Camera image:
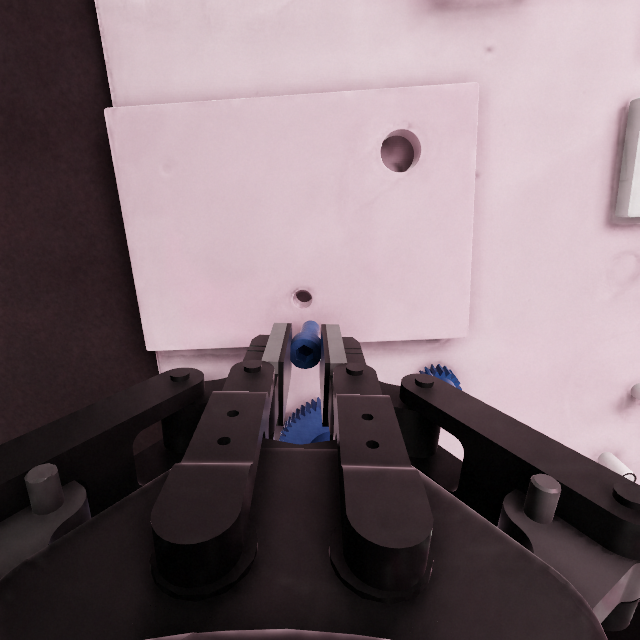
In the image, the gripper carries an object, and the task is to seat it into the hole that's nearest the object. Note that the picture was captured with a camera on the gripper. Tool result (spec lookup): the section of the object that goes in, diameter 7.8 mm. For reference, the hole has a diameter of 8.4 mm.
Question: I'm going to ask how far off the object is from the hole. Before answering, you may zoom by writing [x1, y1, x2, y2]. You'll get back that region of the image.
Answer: [230, 260, 340, 370]
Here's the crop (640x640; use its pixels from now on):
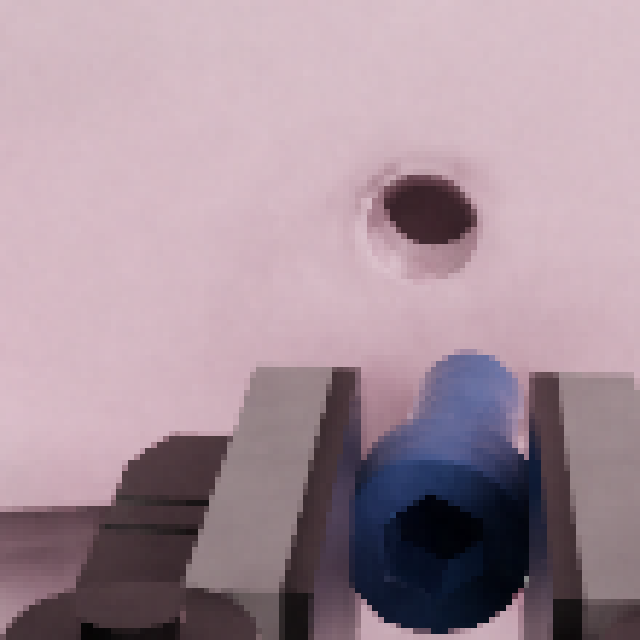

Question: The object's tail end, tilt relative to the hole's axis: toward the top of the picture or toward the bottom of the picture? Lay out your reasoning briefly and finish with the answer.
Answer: Leading end at (470, 399)
20 mm back along its center line: (444, 506)
If it were straight, that would be at (454, 486)
The difference has a component of 20.4 px toward the bottom of the picture
At about 14.41 px/mm, that's 20.4 / 14.41 = 1.4 mm
Its tail end leans asin(1.4 / 20) = 4° that way, so its leading end points toward the top of the picture
Answer: down

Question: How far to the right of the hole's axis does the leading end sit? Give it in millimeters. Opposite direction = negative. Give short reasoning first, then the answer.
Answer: Leading end at (470, 399), hole at (421, 229)
Gap along the axis ≈ 10.3 mm
Pushed straight in, it lands at (477, 361)
Its miss has a component of 54.2 px right
Scale that way ≈ 12.91 px/mm
Offset = 54.2 / 12.91 = 4.2 mm
Answer: 4.2

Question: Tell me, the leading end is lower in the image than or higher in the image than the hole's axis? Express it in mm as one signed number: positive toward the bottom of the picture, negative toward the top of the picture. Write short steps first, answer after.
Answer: Leading end at (470, 399), hole at (421, 229)
Gap along the axis ≈ 10.3 mm
Pushed straight in, it lands at (477, 361)
Its miss has a component of 131.7 px toward the bottom of the picture
Scale that way ≈ 12.54 px/mm
Offset = 131.7 / 12.54 = 10.5 mm
Answer: 10.5

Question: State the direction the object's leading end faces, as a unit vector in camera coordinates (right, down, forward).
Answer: [0.06, -0.33, 0.94]

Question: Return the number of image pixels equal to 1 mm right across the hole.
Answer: 13.0
